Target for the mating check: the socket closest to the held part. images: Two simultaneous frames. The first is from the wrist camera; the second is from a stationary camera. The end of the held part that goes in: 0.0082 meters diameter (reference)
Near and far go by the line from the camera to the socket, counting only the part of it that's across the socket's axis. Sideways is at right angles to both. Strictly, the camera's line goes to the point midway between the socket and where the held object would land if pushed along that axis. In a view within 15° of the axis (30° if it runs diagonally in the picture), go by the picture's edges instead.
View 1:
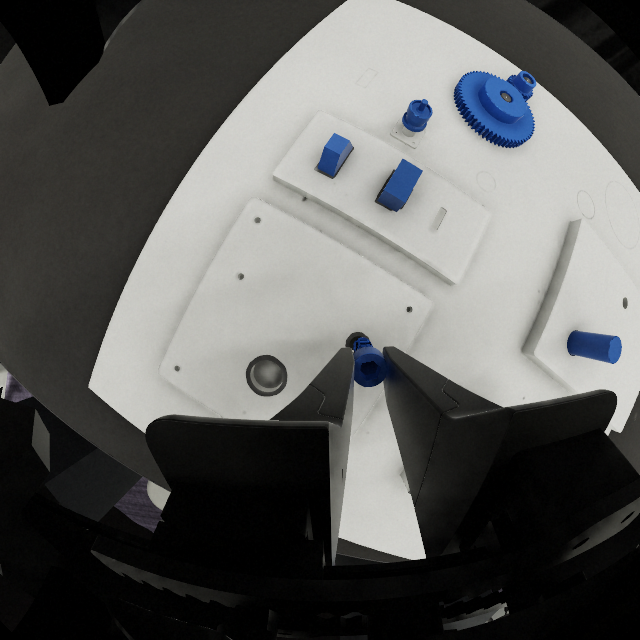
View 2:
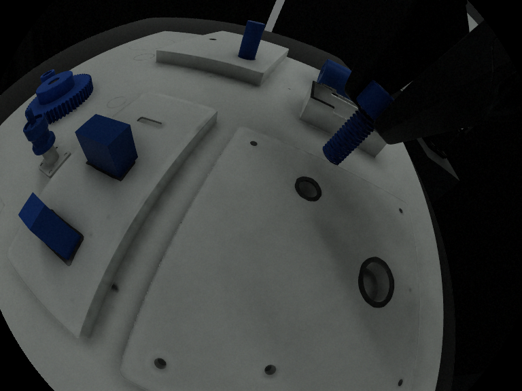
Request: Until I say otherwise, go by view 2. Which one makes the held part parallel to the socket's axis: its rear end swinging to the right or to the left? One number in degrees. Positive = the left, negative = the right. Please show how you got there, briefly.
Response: Leading end at (330, 155)
20 mm back along its center line: (371, 114)
If it were straight, that would be at (362, 109)
The difference has a component of 9.7 px to the right
At about 3.45 px/mm, that's 9.7 / 3.45 = 2.8 mm
Its rear end leans asin(2.8 / 20) = 8° that way, so its leading end points to the left
So: +8

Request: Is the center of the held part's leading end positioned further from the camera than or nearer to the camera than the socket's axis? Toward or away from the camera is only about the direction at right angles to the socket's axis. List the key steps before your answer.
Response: Leading end at (330, 155), socket at (308, 188)
Gap along the axis ≈ 21.1 mm
Pushed straight in, it lands at (304, 190)
Its miss has a component of 4.1 px nearer to the camera
Scale that way ≈ 1.66 px/mm
Offset = 4.1 / 1.66 = 2.5 mm
So: nearer
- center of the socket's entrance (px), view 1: (358, 344)
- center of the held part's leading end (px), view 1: (362, 345)
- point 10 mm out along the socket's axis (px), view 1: (360, 347)
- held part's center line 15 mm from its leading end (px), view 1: (365, 357)
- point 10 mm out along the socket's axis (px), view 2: (319, 173)
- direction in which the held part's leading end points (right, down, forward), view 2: [-0.43, 0.51, 0.75]
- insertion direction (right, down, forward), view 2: [-0.26, 0.55, 0.80]
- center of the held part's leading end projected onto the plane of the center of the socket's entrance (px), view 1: (356, 340)

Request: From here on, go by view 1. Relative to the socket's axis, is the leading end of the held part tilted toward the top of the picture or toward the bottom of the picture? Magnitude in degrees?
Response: 10° up
